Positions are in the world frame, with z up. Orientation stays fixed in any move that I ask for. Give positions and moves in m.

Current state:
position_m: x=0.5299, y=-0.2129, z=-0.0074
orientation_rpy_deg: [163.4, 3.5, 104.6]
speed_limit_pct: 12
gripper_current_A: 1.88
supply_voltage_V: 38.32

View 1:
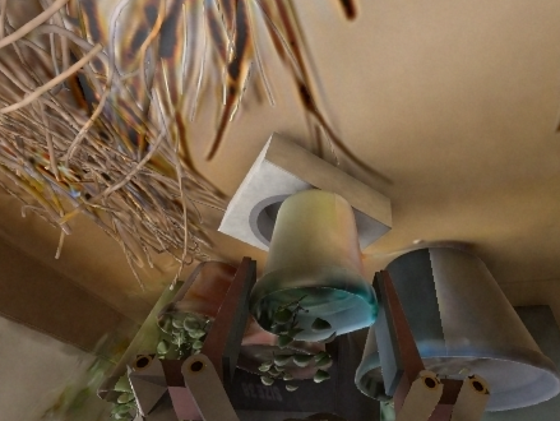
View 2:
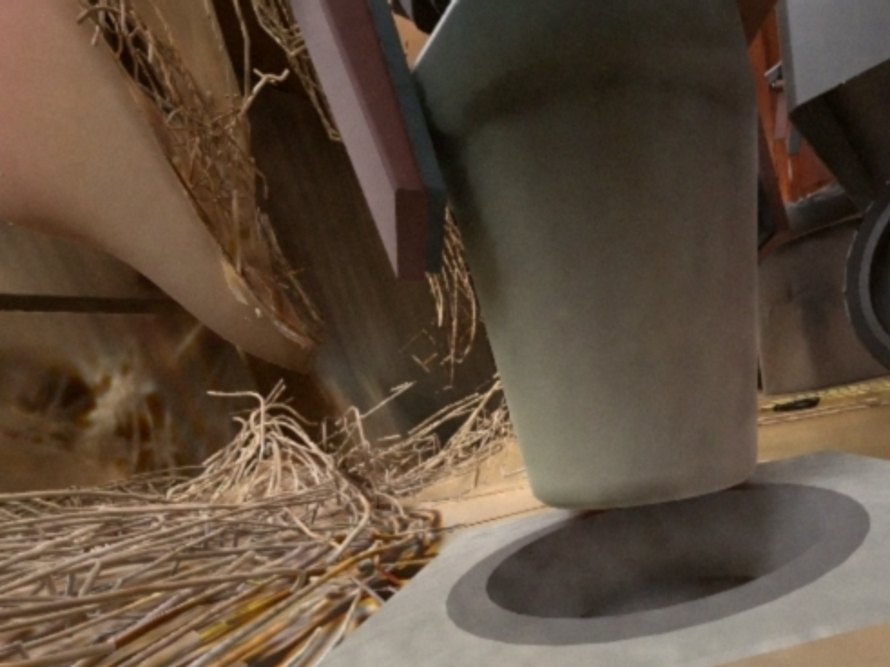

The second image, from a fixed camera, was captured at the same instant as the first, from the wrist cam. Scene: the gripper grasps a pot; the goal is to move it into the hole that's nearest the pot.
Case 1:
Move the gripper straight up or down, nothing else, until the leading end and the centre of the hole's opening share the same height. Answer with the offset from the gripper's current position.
x=0.0000, y=0.0000, z=-0.0039
